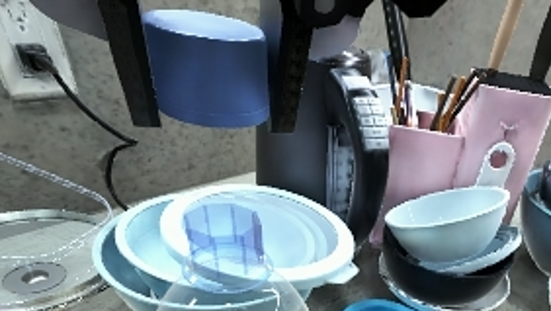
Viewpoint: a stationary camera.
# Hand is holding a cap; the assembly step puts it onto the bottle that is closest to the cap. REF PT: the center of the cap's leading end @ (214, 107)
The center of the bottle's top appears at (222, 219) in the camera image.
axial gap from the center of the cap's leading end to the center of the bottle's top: 31 mm
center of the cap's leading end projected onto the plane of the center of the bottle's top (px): (227, 213)

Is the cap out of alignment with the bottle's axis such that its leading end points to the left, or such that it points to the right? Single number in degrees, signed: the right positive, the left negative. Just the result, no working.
-1

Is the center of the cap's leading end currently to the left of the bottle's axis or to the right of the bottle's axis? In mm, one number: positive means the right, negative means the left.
2

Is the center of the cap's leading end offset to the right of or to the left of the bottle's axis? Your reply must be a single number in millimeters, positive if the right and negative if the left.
2
